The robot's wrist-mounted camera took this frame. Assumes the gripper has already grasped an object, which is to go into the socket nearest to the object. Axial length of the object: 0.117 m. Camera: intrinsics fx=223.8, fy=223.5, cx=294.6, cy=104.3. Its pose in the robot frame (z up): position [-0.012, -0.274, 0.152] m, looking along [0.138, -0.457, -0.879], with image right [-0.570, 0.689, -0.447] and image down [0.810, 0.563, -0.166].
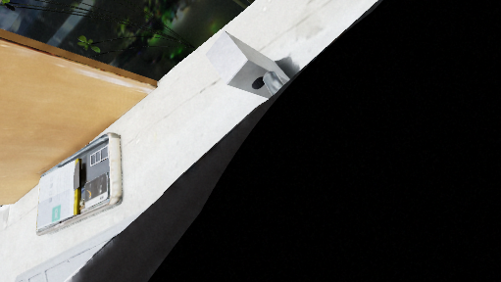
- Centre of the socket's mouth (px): [259, 83]
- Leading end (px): [268, 75]
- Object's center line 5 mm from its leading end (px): [272, 80]
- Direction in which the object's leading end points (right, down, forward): [-0.46, -0.71, 0.54]
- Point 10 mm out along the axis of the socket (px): [267, 94]
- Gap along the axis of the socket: 5 mm
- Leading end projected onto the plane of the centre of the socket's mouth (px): [264, 69]

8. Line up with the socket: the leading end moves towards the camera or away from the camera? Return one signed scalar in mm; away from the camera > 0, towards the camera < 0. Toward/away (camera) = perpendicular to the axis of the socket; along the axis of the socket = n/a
8

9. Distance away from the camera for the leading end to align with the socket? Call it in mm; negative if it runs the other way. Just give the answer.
8

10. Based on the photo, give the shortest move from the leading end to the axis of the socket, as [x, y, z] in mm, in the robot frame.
[9.2, -1.6, -5.3]

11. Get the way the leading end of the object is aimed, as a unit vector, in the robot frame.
[-0.24, -0.96, -0.16]

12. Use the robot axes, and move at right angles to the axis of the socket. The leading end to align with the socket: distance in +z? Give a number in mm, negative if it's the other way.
-5

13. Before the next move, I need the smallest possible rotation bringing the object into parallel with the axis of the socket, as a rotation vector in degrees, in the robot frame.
[-9, 2, 4]

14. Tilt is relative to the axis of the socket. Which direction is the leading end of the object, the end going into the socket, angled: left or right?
right

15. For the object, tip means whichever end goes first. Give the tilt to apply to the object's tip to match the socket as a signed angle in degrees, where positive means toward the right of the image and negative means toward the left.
-6°
